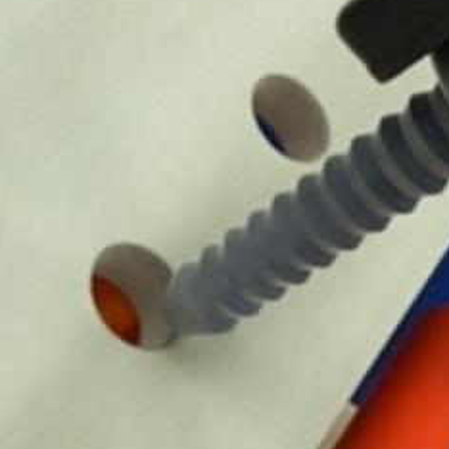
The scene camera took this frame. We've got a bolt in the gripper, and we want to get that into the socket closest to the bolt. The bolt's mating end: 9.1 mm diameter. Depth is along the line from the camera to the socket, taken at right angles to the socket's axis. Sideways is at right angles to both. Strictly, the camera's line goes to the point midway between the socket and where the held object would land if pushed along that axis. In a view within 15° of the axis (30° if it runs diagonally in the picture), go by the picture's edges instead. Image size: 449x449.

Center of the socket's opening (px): (138, 295)
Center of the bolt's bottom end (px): (178, 316)
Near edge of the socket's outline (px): (103, 316)
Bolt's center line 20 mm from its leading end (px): (314, 222)
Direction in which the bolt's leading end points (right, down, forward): [-0.56, 0.47, 0.68]
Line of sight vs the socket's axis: 42°
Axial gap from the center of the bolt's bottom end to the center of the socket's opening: 0.0027 m
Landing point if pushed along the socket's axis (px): (164, 324)
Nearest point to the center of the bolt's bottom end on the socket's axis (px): (152, 287)
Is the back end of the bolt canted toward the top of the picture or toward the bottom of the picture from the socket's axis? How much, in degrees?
4° up
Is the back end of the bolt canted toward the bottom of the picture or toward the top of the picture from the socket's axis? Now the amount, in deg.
4° up
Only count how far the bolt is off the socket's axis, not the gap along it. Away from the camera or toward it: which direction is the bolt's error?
Away from the camera.
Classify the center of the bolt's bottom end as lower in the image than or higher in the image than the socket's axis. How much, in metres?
0.0044 m lower
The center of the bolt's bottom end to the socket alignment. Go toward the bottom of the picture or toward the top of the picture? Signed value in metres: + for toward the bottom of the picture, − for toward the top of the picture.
-0.0044
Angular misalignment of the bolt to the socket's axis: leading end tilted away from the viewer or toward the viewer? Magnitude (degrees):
13° toward
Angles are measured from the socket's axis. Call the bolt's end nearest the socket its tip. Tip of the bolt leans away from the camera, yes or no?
No
